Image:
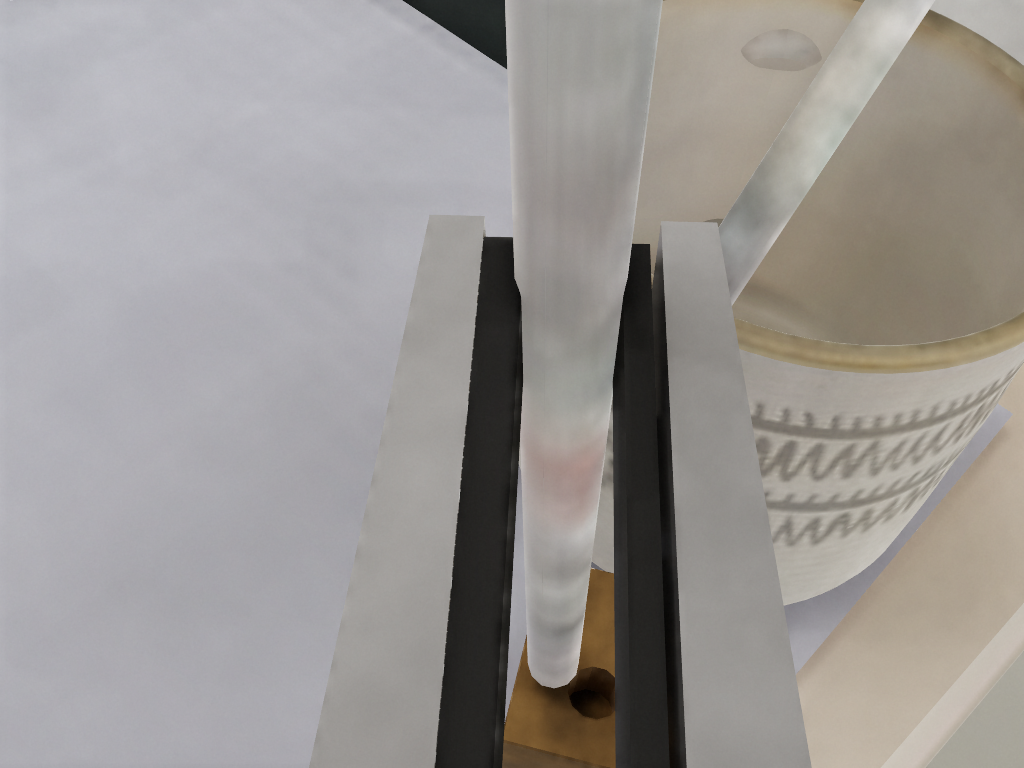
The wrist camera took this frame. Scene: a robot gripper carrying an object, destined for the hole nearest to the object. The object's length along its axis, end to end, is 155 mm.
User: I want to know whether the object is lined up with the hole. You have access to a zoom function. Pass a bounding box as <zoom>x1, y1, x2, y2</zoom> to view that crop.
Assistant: <zoom>400, 518, 650, 768</zoom>
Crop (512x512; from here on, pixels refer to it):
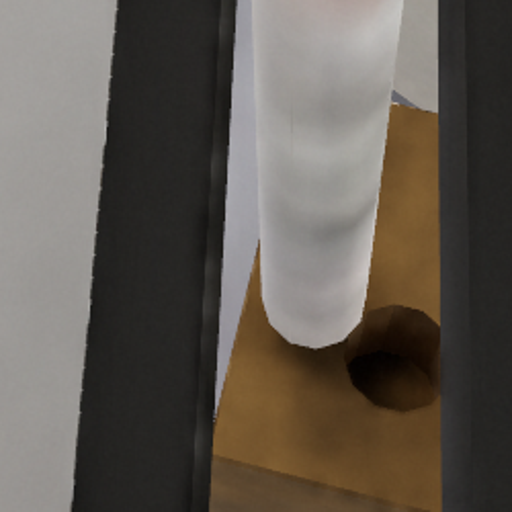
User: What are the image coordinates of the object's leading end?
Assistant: (313, 301)
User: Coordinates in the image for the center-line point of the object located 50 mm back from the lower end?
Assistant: (324, 78)
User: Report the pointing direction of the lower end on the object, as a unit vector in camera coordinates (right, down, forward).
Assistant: [0.02, 0.48, 0.87]
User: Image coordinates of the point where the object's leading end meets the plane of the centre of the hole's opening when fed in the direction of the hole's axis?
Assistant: (309, 319)
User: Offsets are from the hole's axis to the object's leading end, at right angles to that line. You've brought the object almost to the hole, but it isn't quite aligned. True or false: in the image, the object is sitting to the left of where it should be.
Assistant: True
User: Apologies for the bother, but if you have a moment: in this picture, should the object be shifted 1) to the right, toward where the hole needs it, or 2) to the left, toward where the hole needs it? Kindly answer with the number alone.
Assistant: 1
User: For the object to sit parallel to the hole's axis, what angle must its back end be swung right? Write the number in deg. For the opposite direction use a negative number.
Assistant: 2
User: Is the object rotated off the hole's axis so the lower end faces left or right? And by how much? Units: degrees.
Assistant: right, 2 degrees
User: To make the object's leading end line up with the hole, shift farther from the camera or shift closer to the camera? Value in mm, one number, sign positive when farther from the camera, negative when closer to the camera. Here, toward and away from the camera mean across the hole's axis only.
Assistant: -0.7
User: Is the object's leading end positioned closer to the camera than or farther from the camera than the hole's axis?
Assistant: farther
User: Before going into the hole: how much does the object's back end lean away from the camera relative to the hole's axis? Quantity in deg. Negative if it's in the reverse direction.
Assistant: -9
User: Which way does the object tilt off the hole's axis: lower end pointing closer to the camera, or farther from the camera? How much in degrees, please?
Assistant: farther, 9 degrees
